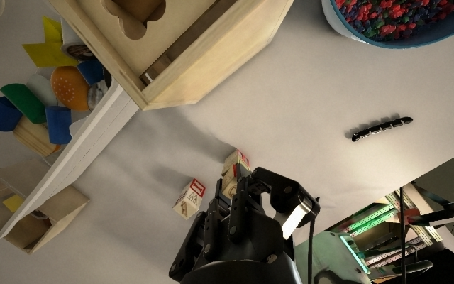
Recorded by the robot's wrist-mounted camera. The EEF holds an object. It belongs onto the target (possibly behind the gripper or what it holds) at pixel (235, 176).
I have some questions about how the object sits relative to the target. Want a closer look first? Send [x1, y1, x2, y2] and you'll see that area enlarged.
[200, 130, 300, 230]
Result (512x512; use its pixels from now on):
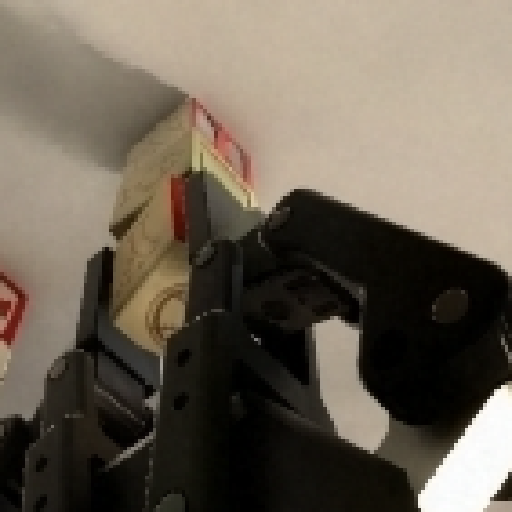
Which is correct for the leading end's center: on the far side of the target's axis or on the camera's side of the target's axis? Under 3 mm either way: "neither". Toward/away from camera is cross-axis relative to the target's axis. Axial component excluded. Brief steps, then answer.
Leading end at [184, 240], target at [183, 237]
Gap along the axis ≈ 2.3 mm
Pushed straight on, it lands at [184, 235]
Its miss has a component of 1.2 px towards the camera
Scale that way ≈ 3.22 px/mm
Offset = 1.2 / 3.22 = 0.4 mm
Final answer: neither
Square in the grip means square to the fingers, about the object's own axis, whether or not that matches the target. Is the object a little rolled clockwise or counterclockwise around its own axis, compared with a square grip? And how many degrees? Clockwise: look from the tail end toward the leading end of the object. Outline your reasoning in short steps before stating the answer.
Across its leading end, its midline runs from [138, 214] to [229, 265]
Square in the fingers, that would run from [147, 205] to [220, 273]
So it's rolled about 14° counterclockwise
Final answer: 14 deg counterclockwise
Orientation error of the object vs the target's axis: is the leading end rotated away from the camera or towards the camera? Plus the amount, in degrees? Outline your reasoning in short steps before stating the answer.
If it were straight, the object would be seen about 30° from end-on
It's seen about 33° from end-on
Its tail end leans 33 - 30 = 3° away from the camera, so its leading end points towards the camera
Final answer: 3 deg towards
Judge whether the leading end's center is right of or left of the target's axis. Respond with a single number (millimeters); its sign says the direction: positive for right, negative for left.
0.2
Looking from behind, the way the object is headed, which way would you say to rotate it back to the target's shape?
Clockwise.
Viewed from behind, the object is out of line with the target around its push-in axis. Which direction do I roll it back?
Clockwise
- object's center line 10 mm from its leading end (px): [186, 261]
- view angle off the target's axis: 30 deg
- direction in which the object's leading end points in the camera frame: [0.01, -0.34, 0.94]
